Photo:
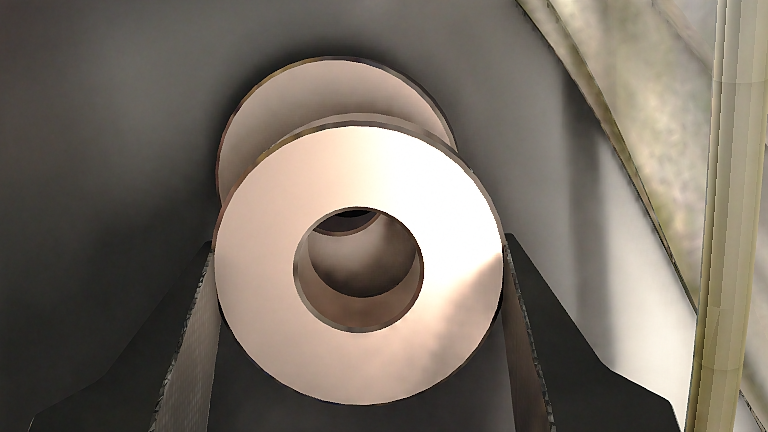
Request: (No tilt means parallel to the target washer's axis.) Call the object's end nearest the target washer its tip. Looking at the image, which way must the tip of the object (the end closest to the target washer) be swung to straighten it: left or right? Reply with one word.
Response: right
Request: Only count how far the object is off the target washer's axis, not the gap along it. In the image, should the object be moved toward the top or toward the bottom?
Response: Top
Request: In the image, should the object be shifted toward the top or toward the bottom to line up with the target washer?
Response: Toward the top
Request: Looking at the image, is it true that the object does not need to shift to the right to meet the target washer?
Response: Yes
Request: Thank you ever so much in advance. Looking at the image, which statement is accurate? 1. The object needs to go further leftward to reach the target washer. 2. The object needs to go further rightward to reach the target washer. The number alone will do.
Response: 1
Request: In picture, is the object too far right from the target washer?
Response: Yes
